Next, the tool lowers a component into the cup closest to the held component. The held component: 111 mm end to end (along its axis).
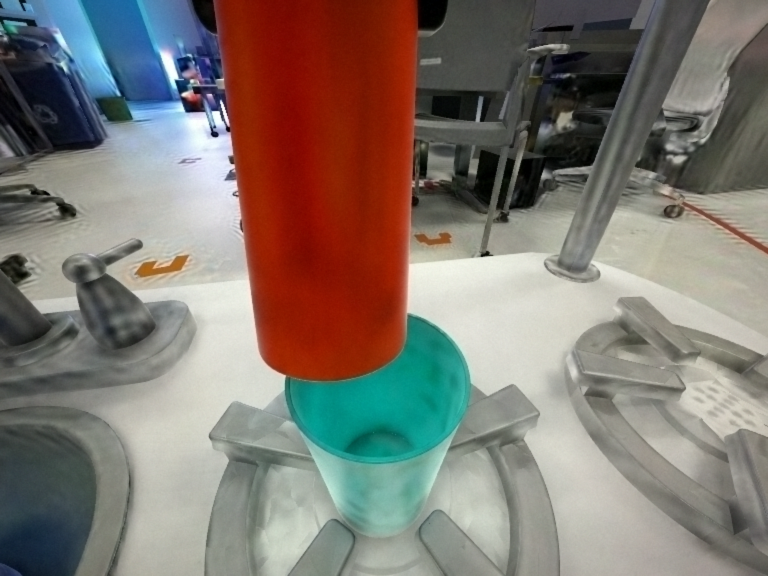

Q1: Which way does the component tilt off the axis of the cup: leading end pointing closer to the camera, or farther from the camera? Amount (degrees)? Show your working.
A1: If it were straight, the component would be seen about 45° from end-on
It's seen about 60° from end-on
Its upper end leans 60 - 45 = 15° farther from the camera, so its leading end points closer to the camera
Final answer: closer, 15 deg
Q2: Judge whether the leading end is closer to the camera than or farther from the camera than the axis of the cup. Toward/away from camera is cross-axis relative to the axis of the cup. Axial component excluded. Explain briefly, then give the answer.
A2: Leading end at [335, 338], cup at [378, 367]
Gap along the axis ≈ 9.7 mm
Pushed straight in, it lands at [338, 364]
Its miss has a component of 6.9 px farther from the camera
Scale that way ≈ 2.93 px/mm
Offset = 6.9 / 2.93 = 2.4 mm
Final answer: farther
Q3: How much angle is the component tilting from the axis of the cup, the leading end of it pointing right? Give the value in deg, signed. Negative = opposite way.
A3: -3
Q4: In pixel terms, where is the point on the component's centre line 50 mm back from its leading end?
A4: [324, 112]
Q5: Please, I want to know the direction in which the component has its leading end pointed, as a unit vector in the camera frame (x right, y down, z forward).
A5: [-0.02, 0.93, 0.36]
